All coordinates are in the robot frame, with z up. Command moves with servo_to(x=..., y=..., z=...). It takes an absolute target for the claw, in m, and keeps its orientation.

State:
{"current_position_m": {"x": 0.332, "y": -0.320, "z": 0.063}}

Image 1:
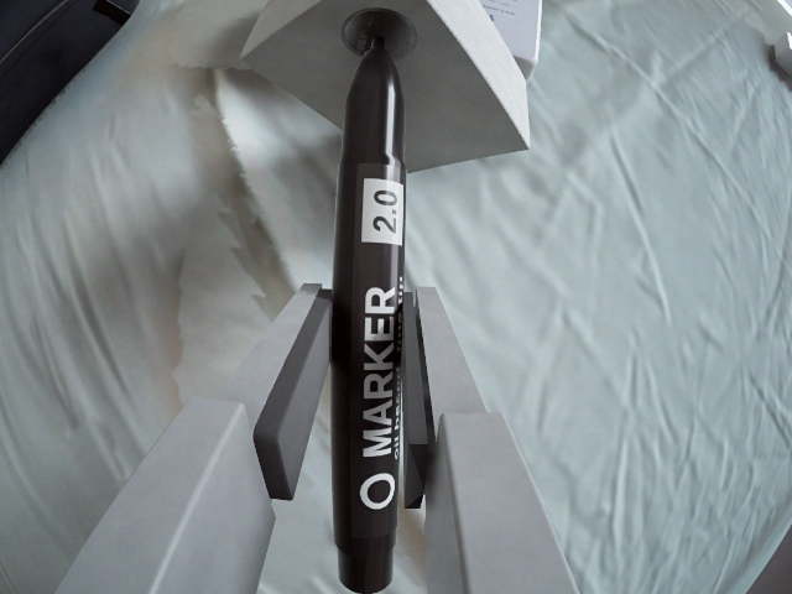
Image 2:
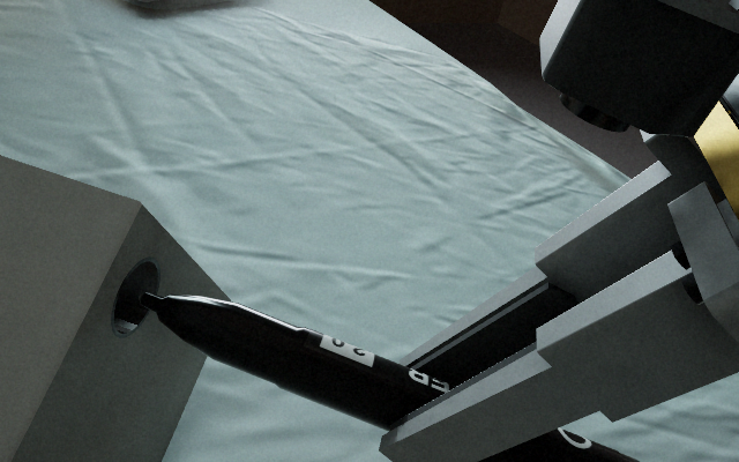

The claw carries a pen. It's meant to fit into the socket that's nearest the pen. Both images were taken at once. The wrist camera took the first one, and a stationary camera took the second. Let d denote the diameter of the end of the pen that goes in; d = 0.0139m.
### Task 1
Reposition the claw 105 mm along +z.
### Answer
servo_to(x=0.332, y=-0.320, z=0.168)
